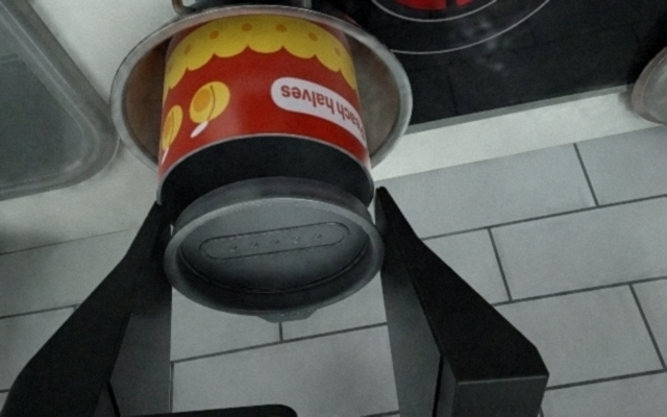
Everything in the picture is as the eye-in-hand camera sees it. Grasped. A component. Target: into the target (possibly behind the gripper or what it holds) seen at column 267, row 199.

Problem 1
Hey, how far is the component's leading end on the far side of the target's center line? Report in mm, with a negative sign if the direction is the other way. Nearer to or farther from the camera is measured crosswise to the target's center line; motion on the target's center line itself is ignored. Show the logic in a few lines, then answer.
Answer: Leading end at (274, 238), target at (267, 199)
Gap along the axis ≈ 9.0 mm
Pushed straight in, it lands at (272, 213)
Its miss has a component of 14.4 px away from the camera
Scale that way ≈ 1.73 px/mm
Offset = 14.4 / 1.73 = 8.3 mm
=> 8.3
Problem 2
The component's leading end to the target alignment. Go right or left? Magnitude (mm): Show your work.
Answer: Leading end at (274, 238), target at (267, 199)
Gap along the axis ≈ 9.0 mm
Pushed straight in, it lands at (272, 213)
Its miss has a component of 4.3 px right
Scale that way ≈ 3.27 px/mm
Offset = 4.3 / 3.27 = 1.3 mm
=> left, 1.3 mm
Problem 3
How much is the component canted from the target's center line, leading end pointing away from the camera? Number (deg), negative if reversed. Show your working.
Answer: If it were straight, the component would be seen about 61° from end-on
It's seen about 56° from end-on
Its back end leans 61 - 56 = 5° toward the camera, so its leading end points away from the camera
=> 5
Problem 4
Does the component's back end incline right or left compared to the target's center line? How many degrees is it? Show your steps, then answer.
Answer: Leading end at (274, 238)
10 mm back along its center line: (276, 266)
If it were straight, that would be at (276, 267)
The difference has a component of 0.3 px left
At about 3.38 px/mm, that's 0.3 / 3.38 = 0.1 mm
Its back end leans asin(0.1 / 10) = 1° that way, so its leading end points right
=> left, 1°
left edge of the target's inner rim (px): (162, 205)
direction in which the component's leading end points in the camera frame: [-0.10, -0.80, 0.59]
